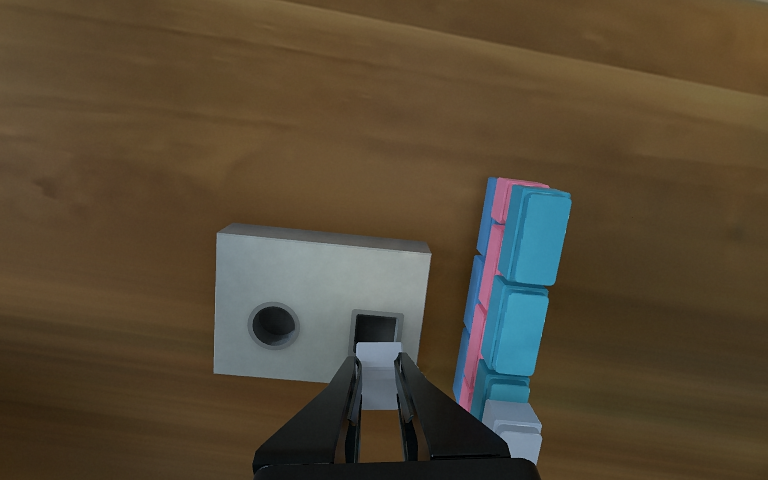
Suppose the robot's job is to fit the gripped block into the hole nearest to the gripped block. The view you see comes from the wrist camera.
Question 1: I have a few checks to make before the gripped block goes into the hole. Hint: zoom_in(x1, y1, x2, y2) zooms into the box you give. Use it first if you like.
zoom_in(310, 290, 450, 430)
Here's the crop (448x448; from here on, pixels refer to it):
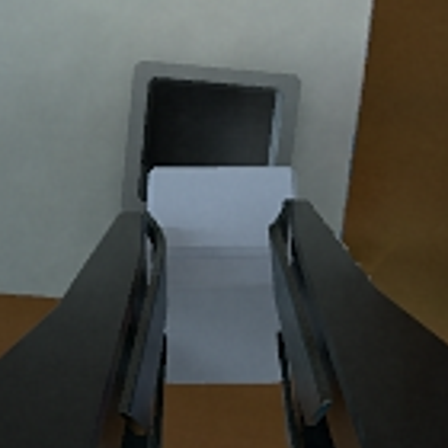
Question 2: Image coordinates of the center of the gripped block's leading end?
[221, 222]
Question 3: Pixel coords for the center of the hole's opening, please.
[210, 145]
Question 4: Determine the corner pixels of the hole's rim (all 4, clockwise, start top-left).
[149, 76], [284, 88], [269, 212], [136, 201]
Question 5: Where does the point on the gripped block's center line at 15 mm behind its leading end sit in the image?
[223, 302]
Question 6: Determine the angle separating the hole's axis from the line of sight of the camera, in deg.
25.0
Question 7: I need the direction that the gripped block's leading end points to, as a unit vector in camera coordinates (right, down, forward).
[-0.03, -0.46, 0.89]
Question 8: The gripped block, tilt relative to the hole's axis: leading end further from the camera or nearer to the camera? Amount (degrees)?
14.7° nearer
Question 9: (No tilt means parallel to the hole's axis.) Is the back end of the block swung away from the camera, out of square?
Yes
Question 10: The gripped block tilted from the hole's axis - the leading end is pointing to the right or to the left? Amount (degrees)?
0.4° left
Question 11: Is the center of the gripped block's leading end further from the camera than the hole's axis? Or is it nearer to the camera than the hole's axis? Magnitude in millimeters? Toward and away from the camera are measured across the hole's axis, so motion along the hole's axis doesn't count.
1.7 mm nearer
